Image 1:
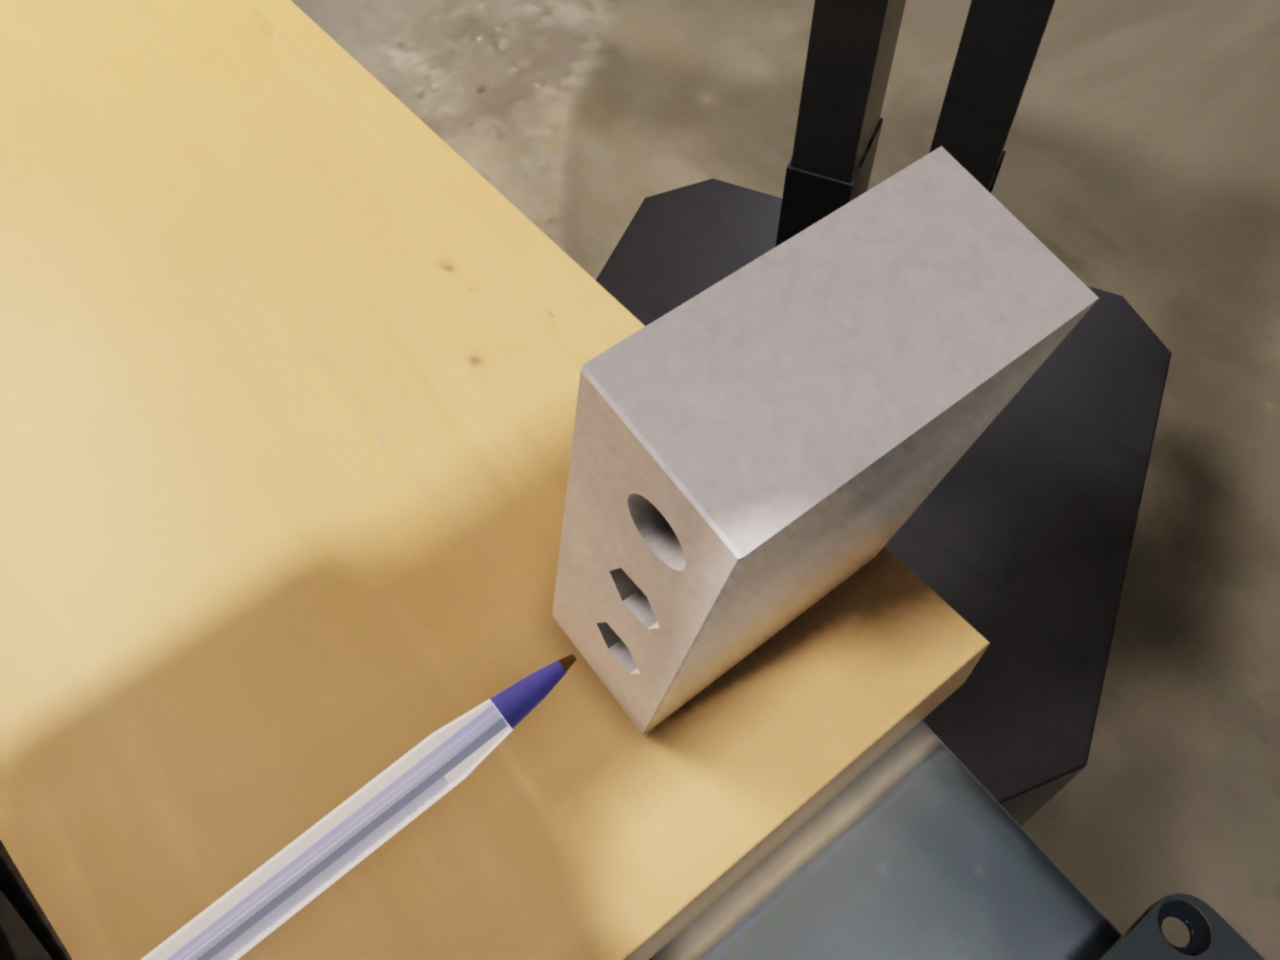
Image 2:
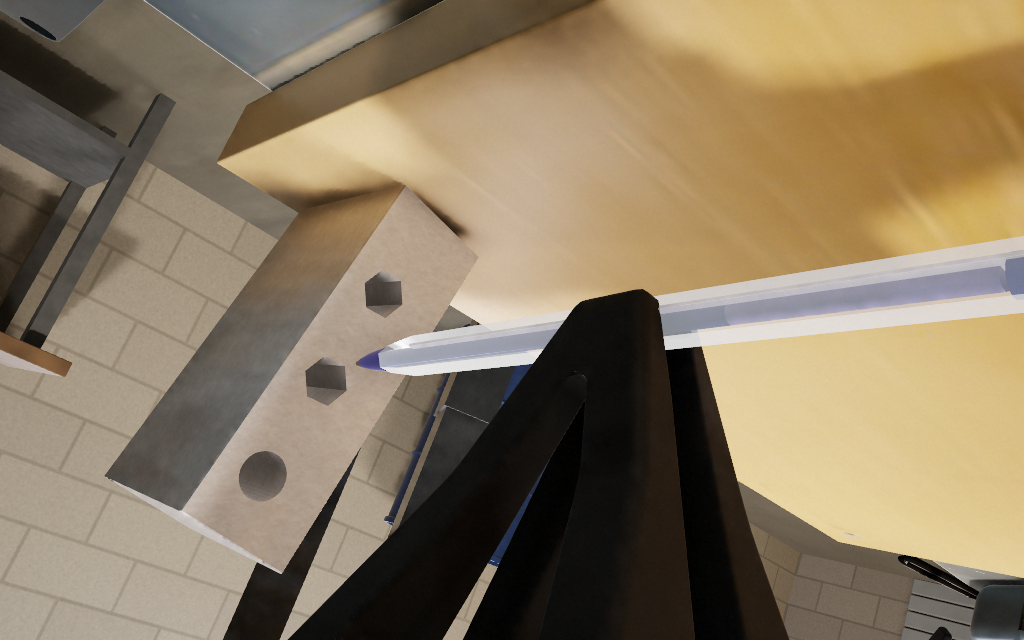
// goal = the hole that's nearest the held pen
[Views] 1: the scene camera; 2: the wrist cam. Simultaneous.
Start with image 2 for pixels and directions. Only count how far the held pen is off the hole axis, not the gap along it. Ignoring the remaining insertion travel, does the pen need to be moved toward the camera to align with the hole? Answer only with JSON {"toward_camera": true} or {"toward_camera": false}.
{"toward_camera": true}

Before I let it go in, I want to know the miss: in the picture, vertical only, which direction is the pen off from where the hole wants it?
Up

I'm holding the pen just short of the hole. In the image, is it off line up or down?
up

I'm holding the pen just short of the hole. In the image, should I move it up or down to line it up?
down

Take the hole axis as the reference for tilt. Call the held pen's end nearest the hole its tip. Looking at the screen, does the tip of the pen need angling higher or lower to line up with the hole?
Higher

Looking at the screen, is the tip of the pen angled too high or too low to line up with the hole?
Too low

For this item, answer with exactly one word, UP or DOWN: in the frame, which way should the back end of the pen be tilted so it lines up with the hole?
DOWN

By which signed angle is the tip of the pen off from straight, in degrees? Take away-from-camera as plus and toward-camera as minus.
-2°

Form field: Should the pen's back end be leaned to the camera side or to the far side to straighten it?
The back end should be leaned 2° to the camera side.
